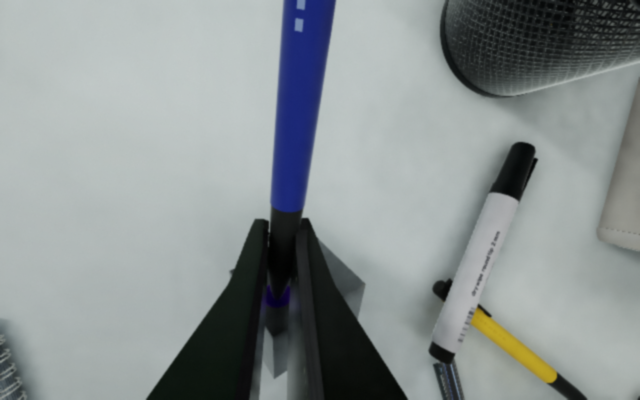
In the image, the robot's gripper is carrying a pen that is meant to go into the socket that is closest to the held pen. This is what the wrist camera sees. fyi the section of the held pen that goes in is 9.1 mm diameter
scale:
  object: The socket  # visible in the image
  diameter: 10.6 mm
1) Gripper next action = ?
Swing the pen's back end 5° left, pivoting on its leading end. Shift the pen 1.6 mm away from the camera. Then guide it straight in.

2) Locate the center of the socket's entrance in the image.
(277, 294)

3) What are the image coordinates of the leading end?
(277, 297)

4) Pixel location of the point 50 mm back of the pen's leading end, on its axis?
(289, 181)

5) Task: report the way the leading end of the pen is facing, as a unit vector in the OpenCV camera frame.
[-0.15, 0.82, 0.55]

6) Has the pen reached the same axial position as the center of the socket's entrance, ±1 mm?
Yes

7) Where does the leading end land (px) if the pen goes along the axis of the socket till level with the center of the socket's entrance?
(277, 298)
